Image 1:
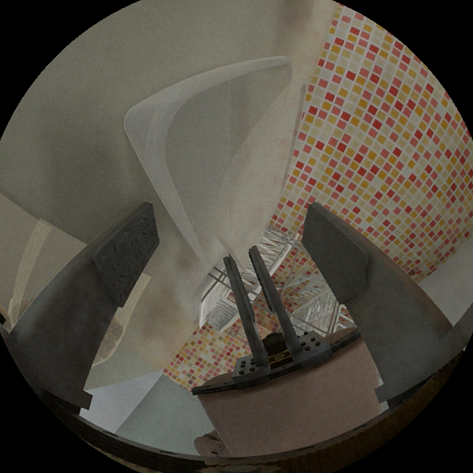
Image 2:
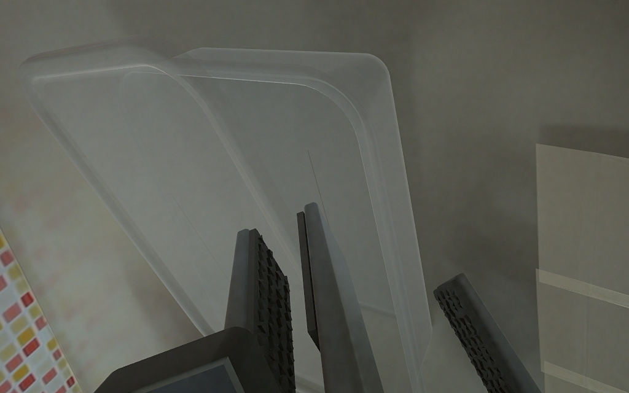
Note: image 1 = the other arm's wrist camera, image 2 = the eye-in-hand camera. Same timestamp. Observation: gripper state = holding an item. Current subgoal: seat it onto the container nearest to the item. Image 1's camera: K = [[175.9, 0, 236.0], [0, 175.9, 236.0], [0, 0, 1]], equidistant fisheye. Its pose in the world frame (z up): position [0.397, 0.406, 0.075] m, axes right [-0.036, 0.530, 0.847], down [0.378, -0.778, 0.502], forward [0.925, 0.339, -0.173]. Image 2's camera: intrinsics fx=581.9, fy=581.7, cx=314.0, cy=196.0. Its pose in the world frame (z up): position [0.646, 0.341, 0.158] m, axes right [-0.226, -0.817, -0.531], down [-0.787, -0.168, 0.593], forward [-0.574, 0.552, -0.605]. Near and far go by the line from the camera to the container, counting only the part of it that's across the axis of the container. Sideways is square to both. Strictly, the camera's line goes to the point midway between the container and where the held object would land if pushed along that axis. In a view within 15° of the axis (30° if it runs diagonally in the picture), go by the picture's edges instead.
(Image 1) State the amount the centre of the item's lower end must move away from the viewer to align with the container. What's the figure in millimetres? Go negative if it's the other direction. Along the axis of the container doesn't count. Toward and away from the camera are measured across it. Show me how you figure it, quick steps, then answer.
Image 1: leading end at (267, 194), container at (244, 183)
Image 2: leading end at (211, 247), container at (272, 256)
Let g be the gap along the axis, d the offset away from image 1's camera, and s the offset downward in image 1
s ≈ -1.3 mm
In image 1 it looks 20.9 mm out along the axis: 0.96 g + 0.28 d = 20.9
In image 2 it looks -19.9 mm across the axis (right is positive): -0.98 d + 0.17 s = -19.9
Solving: g = 15.9 mm, d = 20.1 mm
Final answer: -20.1
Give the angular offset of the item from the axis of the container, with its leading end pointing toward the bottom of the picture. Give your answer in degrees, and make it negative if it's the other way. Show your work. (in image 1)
Leading end at (267, 194)
10 mm back along its center line: (279, 198)
If it were straight, that would be at (278, 200)
The difference has a component of 1.3 px toward the top of the picture
At about 1.22 px/mm, that's 1.3 / 1.22 = 1.1 mm
Its back end leans asin(1.1 / 10) = 6° that way, so its leading end points toward the bottom of the picture
Final answer: 6
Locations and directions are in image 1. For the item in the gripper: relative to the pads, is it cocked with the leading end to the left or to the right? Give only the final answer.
left
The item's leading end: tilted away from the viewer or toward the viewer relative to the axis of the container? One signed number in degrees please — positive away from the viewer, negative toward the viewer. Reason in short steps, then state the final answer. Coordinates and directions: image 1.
If it were straight, the item would be seen about 82° from end-on
It's seen about 82° from end-on
Its back end leans 82 - 82 = 0°
Final answer: 0
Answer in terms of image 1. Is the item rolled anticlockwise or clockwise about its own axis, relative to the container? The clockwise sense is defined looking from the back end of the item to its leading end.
anticlockwise
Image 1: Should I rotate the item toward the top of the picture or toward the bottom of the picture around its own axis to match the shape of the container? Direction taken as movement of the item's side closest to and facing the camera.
up
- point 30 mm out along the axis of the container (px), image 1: (281, 203)
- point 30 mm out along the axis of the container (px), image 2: (225, 309)
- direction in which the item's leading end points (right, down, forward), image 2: [0.58, -0.63, 0.52]
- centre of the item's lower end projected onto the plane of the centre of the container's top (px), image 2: (236, 221)
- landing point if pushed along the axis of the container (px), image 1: (250, 185)
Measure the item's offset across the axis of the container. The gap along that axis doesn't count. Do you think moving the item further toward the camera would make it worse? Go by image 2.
Yes
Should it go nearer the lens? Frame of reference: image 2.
No
